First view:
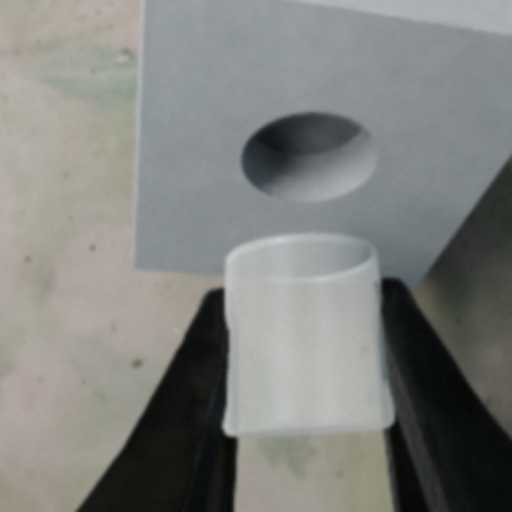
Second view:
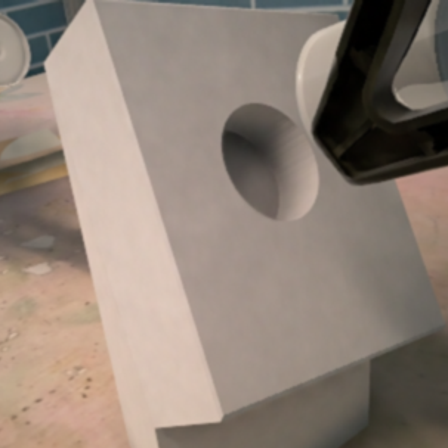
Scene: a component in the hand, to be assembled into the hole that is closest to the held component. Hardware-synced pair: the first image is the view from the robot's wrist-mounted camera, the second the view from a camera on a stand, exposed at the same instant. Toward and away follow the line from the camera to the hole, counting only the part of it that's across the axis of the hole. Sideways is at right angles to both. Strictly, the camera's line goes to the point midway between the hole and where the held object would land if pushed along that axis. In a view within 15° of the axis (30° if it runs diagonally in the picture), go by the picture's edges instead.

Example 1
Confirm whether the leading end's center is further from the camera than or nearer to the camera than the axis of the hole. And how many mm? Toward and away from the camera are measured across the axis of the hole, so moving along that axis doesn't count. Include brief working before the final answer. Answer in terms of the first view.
The first view: leading end at (301,258), hole at (310,161)
The second view: leading end at (339,97), hole at (272,161)
Let g be the gap along the axis, d the offset away from the first view's camera, and s the offset to the right in the first view
s ≈ -2.8 mm
In the first view it looks 16.3 mm out along the axis: 0.77 g + 0.64 d + 0.01 s = 16.3
In the second view it looks -3.8 mm across the axis (down is positive): 1.0 d + 0.03 s = -3.8
Solving: g = 24.3 mm, d = -3.7 mm
Answer: 3.7 mm nearer
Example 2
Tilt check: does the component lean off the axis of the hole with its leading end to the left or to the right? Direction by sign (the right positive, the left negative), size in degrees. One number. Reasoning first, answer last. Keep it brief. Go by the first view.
Leading end at (301,258)
20 mm back along its center line: (307,390)
If it were straight, that would be at (308,382)
The difference has a component of 1.7 px to the left
At about 6.77 px/mm, that's 1.7 / 6.77 = 0.3 mm
Its back end leans asin(0.3 / 20) = 1° that way, so its leading end points to the right
Answer: 1
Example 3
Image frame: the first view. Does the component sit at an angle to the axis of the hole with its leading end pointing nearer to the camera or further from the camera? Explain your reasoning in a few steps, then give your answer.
If it were straight, the component would be seen about 60° from end-on
It's seen about 73° from end-on
Its back end leans 73 - 60 = 13° further from the camera, so its leading end points nearer to the camera
Answer: nearer
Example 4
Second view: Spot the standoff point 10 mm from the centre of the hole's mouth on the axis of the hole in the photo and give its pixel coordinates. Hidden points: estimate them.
(303,142)
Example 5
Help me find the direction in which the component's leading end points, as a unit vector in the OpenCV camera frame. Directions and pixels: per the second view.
[-0.60, 0.01, 0.80]
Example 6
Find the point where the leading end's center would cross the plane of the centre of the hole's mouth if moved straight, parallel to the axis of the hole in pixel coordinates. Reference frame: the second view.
(256,150)
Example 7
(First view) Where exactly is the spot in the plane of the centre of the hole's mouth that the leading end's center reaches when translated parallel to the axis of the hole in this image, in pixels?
(295,150)
